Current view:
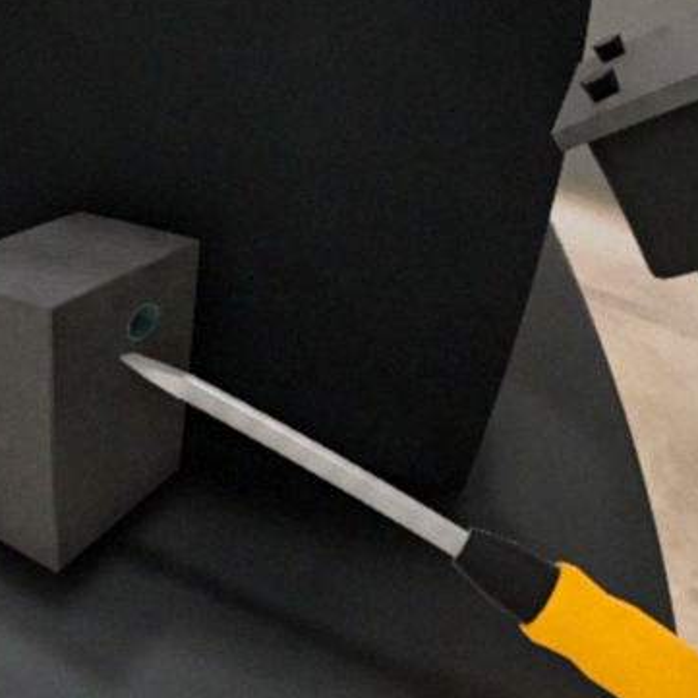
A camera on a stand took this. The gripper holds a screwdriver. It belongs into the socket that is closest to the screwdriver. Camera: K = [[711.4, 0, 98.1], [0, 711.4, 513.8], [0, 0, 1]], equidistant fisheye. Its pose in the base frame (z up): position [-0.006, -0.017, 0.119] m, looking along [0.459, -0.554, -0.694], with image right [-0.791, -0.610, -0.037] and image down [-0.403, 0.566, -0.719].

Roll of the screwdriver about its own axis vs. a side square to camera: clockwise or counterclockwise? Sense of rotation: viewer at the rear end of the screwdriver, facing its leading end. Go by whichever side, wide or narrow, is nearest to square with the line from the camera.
Counterclockwise
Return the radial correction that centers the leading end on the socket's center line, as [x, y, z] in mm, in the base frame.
[0.0, -6.3, 4.8]
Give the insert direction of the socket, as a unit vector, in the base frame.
[1.00, 0.00, 0.00]
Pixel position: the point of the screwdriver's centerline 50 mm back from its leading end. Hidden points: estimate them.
x=353, y=480
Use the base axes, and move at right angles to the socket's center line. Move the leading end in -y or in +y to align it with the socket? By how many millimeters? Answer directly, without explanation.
-y, 6.3 mm
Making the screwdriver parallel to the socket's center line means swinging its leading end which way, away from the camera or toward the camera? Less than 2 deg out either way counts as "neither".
Away
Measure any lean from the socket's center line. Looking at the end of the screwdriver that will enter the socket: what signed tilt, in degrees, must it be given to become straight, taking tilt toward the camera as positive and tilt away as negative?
-7°
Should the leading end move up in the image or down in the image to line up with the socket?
Up
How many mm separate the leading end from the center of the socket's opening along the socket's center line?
0.6 mm
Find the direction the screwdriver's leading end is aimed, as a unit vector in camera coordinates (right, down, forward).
[-0.80, -0.50, 0.32]
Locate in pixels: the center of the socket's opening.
x=143, y=321
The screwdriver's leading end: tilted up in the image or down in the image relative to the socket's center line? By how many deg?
Up, 7 deg
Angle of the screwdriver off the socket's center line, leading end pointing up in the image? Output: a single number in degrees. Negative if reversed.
+7
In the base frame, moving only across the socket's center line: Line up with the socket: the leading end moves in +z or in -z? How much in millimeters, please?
+z, 4.8 mm
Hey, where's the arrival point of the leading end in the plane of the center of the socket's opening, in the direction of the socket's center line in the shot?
x=125, y=355
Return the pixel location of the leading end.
x=127, y=356
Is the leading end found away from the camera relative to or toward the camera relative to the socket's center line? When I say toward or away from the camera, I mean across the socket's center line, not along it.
Toward
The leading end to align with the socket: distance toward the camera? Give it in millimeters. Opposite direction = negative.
-2.4
